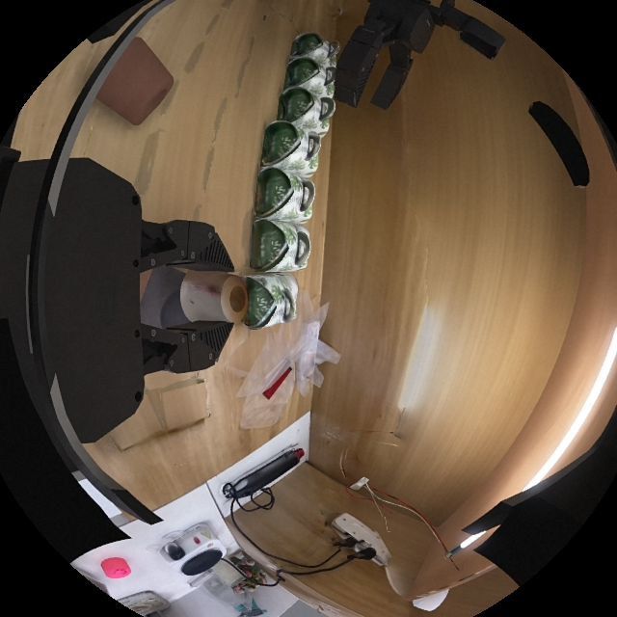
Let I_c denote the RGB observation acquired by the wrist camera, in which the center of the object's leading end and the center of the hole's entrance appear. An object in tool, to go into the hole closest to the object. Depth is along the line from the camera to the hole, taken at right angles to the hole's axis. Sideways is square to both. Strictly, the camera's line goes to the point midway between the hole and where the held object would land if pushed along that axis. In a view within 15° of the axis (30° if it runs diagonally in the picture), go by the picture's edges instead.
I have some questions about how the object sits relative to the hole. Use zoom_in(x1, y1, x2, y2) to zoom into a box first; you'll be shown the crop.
zoom_in(110, 170, 300, 360)
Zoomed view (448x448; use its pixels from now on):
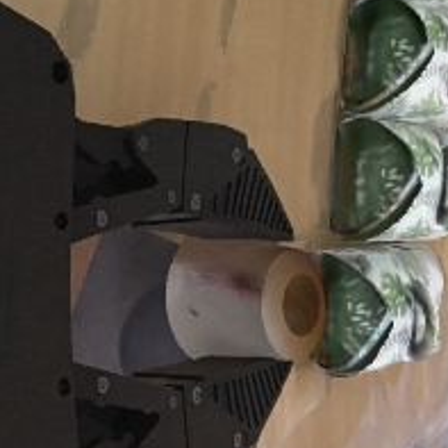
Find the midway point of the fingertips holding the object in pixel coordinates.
(261, 296)
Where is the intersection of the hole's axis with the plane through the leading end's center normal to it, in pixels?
(200, 358)
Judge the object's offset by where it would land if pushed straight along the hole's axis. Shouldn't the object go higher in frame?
No
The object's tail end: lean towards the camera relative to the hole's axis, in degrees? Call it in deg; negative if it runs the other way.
-11.7
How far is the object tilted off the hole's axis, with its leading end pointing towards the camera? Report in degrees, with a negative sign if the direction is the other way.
11.7
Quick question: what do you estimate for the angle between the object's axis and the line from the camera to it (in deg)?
45.1°
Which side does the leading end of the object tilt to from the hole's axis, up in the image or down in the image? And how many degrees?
Down, 17.3°
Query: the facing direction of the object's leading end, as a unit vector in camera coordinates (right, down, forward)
[-0.94, -0.03, 0.33]
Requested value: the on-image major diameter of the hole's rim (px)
130 px
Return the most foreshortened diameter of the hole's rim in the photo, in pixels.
111 px
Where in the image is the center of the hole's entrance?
(178, 344)
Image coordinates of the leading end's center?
(214, 295)
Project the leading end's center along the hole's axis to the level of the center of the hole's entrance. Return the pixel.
(192, 286)
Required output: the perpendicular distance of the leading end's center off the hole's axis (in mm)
25 mm
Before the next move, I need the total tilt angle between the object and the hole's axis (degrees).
20.8°
